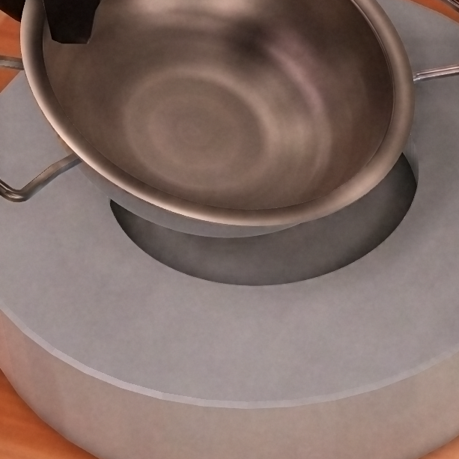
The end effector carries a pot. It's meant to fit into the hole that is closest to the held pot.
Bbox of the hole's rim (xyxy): [105, 63, 418, 285]
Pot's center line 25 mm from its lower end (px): (217, 70)
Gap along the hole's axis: 7 mm
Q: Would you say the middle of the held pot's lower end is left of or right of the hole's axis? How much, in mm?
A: Left, 16 mm
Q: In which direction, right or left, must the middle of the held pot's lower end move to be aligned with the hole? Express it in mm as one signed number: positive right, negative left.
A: 16
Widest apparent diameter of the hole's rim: 313 px
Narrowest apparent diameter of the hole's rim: 221 px
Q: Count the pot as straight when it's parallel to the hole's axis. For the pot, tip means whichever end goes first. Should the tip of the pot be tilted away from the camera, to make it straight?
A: No
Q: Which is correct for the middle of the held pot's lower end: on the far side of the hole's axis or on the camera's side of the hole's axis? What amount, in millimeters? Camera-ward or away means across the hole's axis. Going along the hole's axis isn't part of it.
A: Far side, 7 mm
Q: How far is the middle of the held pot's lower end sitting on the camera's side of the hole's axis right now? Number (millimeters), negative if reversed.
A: -7
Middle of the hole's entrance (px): (261, 168)
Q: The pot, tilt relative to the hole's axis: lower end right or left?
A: Left
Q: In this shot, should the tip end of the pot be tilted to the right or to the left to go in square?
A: It should be tilted to the right.
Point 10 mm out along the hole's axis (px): (260, 138)
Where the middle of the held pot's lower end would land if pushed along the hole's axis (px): (196, 153)
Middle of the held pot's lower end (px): (194, 133)
